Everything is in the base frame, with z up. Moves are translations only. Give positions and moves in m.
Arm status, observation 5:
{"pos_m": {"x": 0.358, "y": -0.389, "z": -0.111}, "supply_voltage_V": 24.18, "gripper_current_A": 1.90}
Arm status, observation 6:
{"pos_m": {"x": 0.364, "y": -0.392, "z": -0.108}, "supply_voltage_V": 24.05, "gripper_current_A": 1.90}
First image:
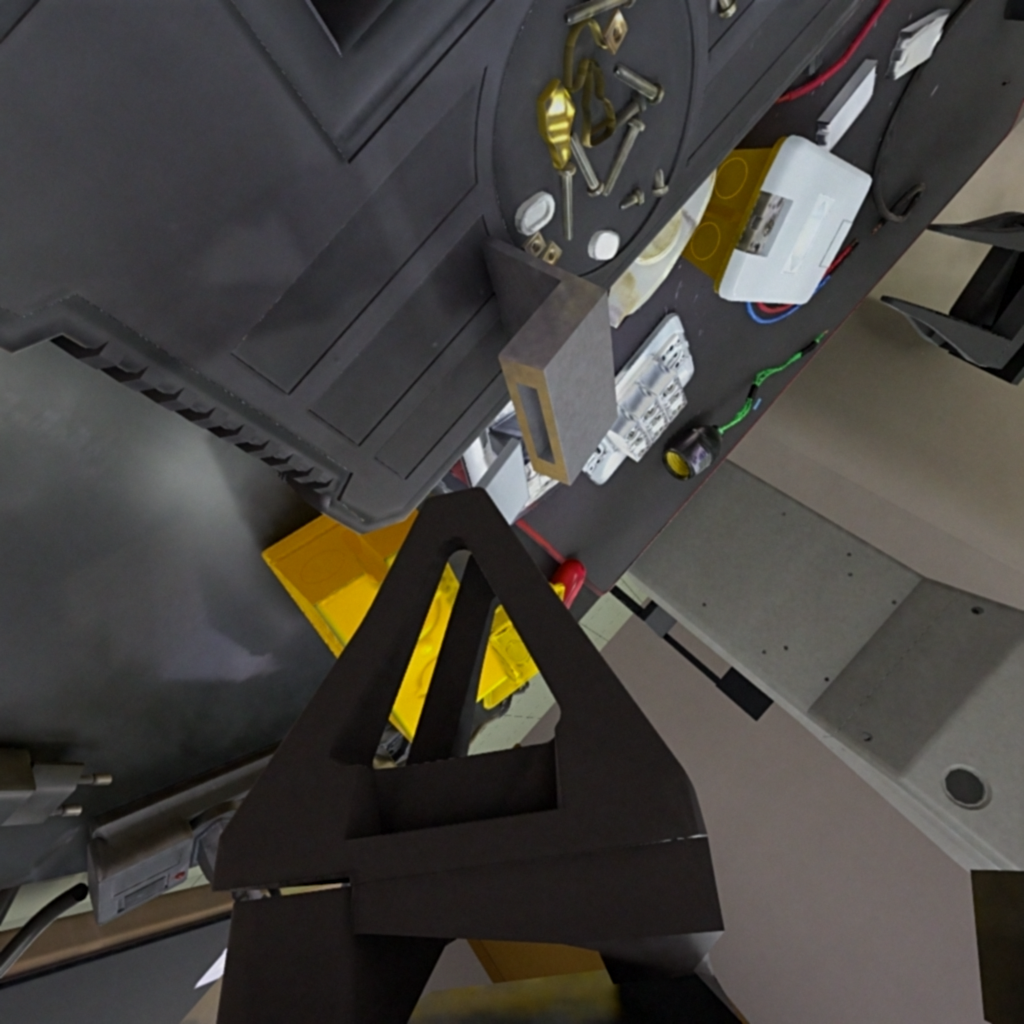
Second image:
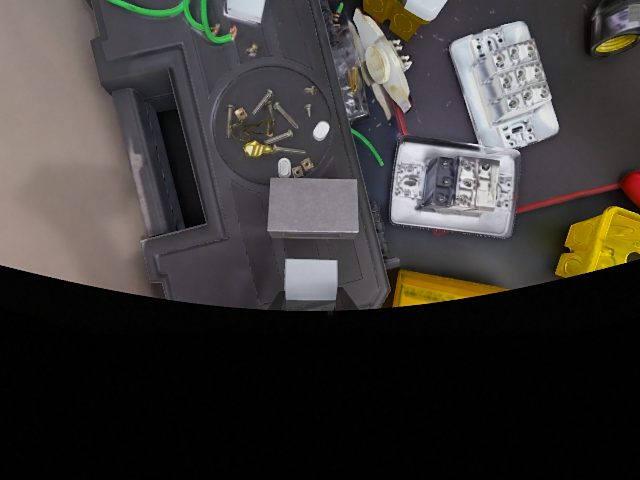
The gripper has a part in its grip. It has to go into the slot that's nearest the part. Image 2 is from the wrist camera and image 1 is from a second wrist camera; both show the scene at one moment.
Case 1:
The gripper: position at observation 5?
{"x": 0.358, "y": -0.389, "z": -0.111}
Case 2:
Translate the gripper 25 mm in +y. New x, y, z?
{"x": 0.364, "y": -0.367, "z": -0.108}
